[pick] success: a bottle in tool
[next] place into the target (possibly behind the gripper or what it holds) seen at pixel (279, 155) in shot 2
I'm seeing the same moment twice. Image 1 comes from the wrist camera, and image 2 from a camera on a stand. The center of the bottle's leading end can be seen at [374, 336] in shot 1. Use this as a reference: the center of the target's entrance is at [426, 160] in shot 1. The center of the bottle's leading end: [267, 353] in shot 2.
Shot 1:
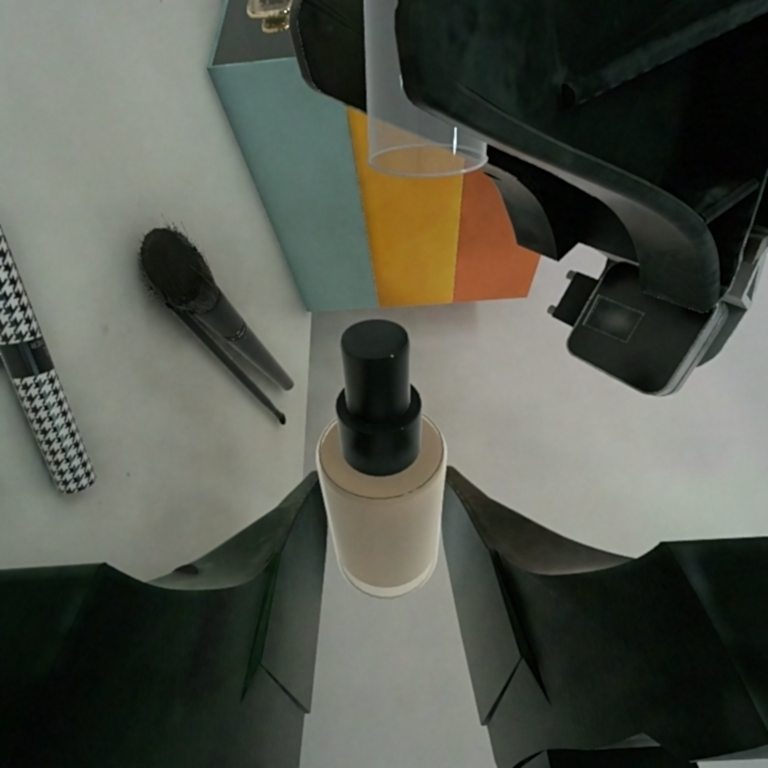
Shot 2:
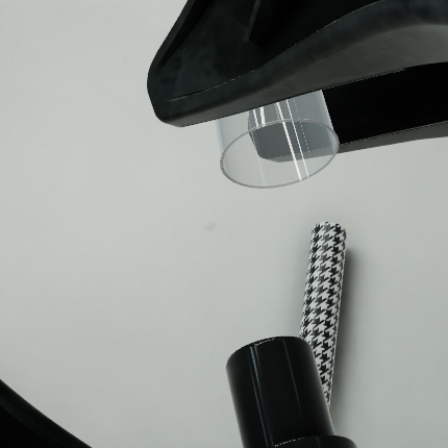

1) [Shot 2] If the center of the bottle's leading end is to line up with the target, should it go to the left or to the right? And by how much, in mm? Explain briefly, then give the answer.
Leading end at [267, 353], target at [279, 155]
Gap along the axis ≈ 34.1 mm
Pushed straight in, it lands at [233, 194]
Its miss has a component of 53.6 px to the left
Scale that way ≈ 5.27 px/mm
Offset = 53.6 / 5.27 = 10.2 mm
So: 10.2 mm right

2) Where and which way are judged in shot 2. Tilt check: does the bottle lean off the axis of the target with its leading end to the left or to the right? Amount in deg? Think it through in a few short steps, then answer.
Leading end at [267, 353]
10 mm back along its center line: [279, 404]
If it were straight, that would be at [278, 404]
The difference has a component of 1.6 px to the right
At about 5.66 px/mm, that's 1.6 / 5.66 = 0.3 mm
Its rear end leans asin(0.3 / 10) = 2° that way, so its leading end points to the left
So: 2 degrees left

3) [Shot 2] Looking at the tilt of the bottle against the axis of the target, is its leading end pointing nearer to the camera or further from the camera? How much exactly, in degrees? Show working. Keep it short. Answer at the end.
Leading end at [267, 353]
10 mm back along its center line: [279, 404]
If it were straight, that would be at [278, 404]
The difference has a component of 0.2 px further from the camera
At about 2.1 px/mm, that's 0.2 / 2.1 = 0.1 mm
Its rear end leans asin(0.1 / 10) = 1° that way, so its leading end points nearer to the camera
So: 1 degree nearer

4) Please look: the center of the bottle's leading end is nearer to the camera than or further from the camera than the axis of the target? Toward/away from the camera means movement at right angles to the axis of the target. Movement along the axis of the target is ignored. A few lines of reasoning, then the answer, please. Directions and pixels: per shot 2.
Shot 2: leading end at [267, 353], target at [279, 155]
Shot 1: leading end at [374, 336], target at [426, 160]
Let g be the gap along the axis, d the offset away from shot 2's camera, and s the offset to the right in shot 2
s ≈ -10.2 mm
In shot 2 it looks 34.2 mm out along the axis: 0.85 g + 0.53 d + 0.01 s = 34.2
In shot 1 it looks -10.9 mm across the axis (right is positive): -1.0 d + 0.08 s = -10.9
Solving: g = 34.1 mm, d = 10.1 mm
So: Further

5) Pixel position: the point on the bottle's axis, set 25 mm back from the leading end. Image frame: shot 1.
[379, 413]

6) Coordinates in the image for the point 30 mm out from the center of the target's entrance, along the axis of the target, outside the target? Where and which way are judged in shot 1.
[423, 299]

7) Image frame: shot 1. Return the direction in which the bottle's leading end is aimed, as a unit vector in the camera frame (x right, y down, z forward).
[-0.03, -0.74, -0.67]

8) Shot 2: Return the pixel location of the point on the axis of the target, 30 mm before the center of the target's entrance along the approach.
[313, 297]

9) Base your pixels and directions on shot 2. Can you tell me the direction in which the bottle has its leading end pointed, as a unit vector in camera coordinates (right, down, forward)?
[-0.22, -0.85, 0.48]

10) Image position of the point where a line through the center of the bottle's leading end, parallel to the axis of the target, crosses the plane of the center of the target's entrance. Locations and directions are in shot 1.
[364, 175]

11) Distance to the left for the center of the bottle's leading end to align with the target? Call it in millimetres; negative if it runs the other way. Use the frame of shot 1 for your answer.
-11.5

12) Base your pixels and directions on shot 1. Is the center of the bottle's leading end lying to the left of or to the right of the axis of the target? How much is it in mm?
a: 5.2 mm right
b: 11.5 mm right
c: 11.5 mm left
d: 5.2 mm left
c
